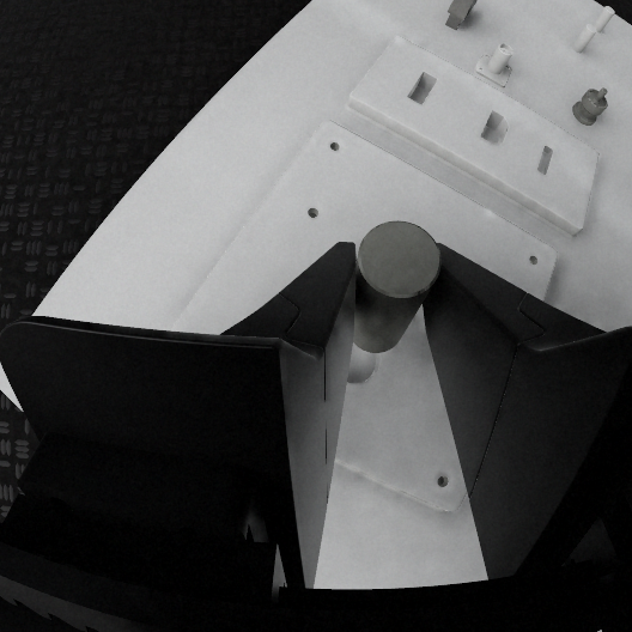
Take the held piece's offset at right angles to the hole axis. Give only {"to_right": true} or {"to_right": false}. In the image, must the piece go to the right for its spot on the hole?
{"to_right": false}

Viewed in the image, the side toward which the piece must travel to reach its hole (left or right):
Left

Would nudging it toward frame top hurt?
Yes

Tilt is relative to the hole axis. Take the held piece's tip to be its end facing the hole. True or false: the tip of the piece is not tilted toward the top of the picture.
True

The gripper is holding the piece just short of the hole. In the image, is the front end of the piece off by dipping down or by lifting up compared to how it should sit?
down

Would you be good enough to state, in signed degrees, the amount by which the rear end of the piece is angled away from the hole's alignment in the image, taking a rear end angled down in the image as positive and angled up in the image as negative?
-3.1°

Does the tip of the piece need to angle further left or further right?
Further left

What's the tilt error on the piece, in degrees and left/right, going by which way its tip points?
7.4° right

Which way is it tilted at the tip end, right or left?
right
